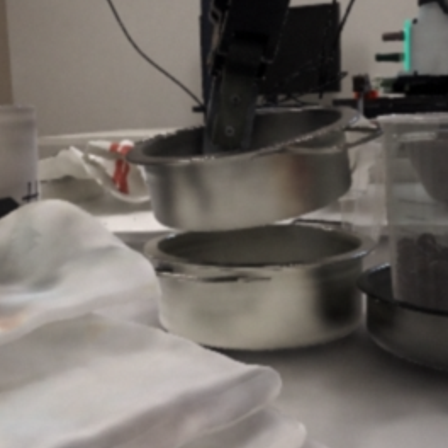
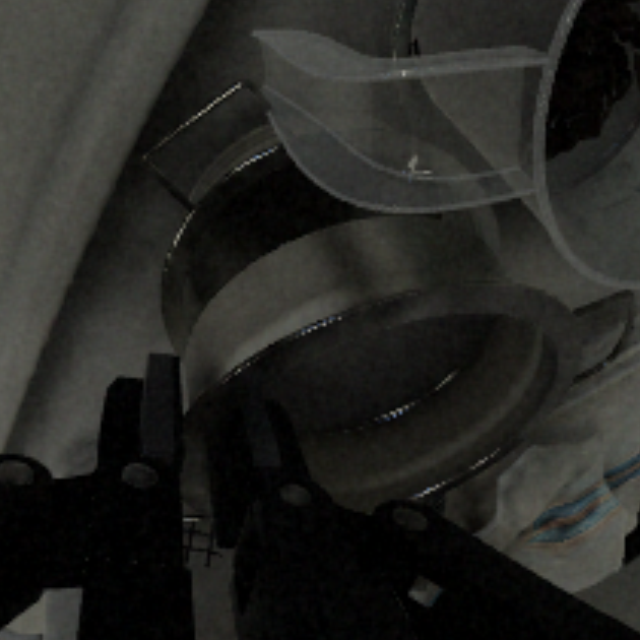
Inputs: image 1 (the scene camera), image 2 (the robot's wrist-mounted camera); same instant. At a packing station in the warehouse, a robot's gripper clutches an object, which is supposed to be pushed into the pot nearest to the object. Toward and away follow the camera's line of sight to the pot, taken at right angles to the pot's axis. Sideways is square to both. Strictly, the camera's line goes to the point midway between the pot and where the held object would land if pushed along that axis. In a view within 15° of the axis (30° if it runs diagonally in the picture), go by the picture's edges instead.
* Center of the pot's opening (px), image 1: [258, 241]
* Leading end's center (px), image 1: [252, 200]
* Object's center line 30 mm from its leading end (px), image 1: [240, 131]
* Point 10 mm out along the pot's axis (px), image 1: [257, 218]
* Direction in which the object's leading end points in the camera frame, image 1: [0.19, 0.95, 0.23]
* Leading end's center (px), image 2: [351, 342]
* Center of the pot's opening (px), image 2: [341, 297]
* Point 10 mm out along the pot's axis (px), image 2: [350, 319]
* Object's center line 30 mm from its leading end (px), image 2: [389, 441]
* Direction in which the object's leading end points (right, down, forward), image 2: [-0.22, -0.58, 0.78]
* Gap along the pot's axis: 17.4 mm
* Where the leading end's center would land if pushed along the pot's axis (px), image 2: [334, 303]
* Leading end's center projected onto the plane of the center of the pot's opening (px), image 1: [253, 240]
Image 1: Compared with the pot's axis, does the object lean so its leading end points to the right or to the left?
Right
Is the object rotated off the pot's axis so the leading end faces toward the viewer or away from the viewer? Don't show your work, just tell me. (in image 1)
Away
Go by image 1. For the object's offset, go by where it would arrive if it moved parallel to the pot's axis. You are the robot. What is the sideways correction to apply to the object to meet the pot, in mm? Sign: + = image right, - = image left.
+2.2 mm
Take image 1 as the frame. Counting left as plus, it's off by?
2.2 mm
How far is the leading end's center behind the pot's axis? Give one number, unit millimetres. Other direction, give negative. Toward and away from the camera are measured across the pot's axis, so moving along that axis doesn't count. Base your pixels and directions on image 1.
0.9
